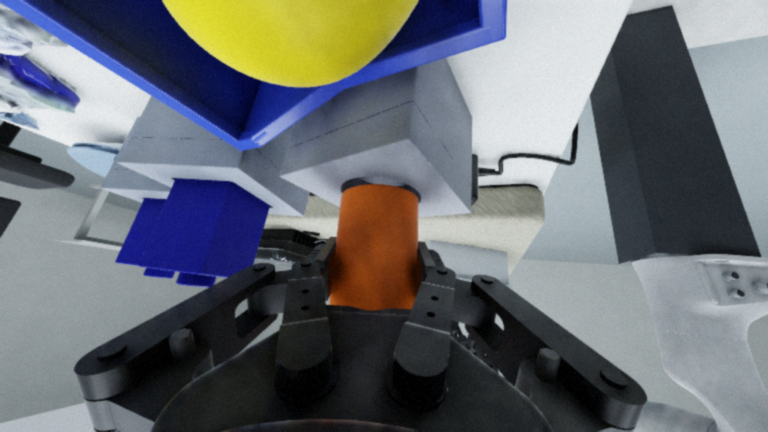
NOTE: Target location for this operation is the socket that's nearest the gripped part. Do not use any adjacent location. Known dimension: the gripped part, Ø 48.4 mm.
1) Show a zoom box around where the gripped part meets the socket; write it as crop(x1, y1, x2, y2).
crop(260, 130, 490, 360)
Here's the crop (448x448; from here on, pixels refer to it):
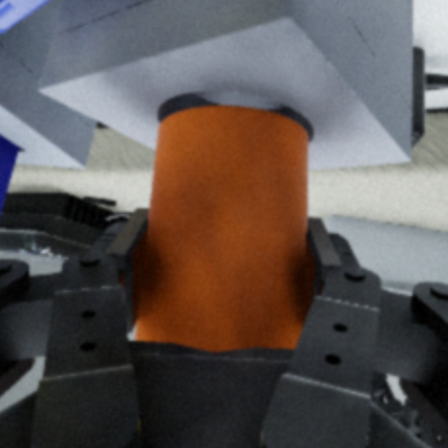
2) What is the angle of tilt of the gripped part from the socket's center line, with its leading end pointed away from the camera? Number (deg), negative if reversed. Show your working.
If it were straight, the gripped part would be seen about 68° from end-on
It's seen about 69° from end-on
Its back end leans 69 - 68 = 1° further from the camera, so its leading end points nearer to the camera
So: -1
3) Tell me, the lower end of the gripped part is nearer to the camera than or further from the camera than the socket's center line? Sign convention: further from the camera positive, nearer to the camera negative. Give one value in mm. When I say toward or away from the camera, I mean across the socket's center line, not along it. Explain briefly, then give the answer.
Leading end at [233, 136], socket at [235, 128]
Gap along the axis ≈ 4.7 mm
Pushed straight in, it lands at [235, 122]
Its miss has a component of 5.7 px nearer to the camera
Scale that way ≈ 1.17 px/mm
Offset = 5.7 / 1.17 = 4.9 mm
So: -4.9
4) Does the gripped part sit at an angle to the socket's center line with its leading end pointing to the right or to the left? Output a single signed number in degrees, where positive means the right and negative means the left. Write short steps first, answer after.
Leading end at [233, 136]
50 mm back along its center line: [223, 295]
If it were straight, that would be at [211, 294]
The difference has a component of 12.5 px to the right
At about 3.42 px/mm, that's 12.5 / 3.42 = 3.7 mm
Its back end leans asin(3.7 / 50) = 4° that way, so its leading end points to the left
So: -4
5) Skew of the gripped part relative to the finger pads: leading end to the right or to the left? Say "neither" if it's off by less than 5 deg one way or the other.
neither
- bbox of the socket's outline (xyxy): [157, 91, 313, 156]
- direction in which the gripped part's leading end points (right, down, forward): [0.05, -0.95, 0.30]
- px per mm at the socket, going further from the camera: 1.1
